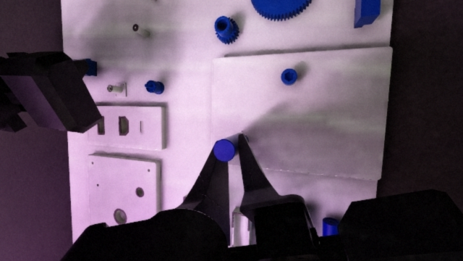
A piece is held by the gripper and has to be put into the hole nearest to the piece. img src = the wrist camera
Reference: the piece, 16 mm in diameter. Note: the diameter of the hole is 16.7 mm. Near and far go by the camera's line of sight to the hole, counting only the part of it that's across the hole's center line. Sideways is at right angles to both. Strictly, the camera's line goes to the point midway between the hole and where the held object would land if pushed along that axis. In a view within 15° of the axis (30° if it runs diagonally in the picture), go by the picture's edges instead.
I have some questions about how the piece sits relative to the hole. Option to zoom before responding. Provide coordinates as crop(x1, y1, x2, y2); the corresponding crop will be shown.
crop(180, 90, 280, 190)
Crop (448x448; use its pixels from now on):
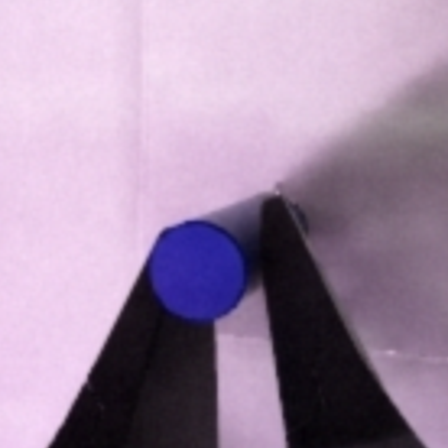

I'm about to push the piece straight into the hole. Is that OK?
No. Tilt the piece's tail end 2.0 degrees to the far side, pivoting on its leading end. Move the piece 2.3 mm to the far side. Then push it straight in.

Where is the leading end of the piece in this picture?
(268, 231)

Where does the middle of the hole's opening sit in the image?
(270, 230)

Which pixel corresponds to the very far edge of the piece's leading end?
(235, 247)

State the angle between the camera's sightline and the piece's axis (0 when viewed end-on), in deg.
15.1 degrees

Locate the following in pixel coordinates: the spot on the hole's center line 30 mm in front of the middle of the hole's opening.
(227, 251)

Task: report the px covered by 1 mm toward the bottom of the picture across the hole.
4.6

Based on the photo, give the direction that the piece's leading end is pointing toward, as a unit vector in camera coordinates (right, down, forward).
[0.27, -0.08, 0.96]

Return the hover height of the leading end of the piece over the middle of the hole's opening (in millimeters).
8.5 mm

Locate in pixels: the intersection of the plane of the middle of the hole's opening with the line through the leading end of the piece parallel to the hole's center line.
(279, 226)

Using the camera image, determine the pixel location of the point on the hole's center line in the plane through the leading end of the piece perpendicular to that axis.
(259, 236)
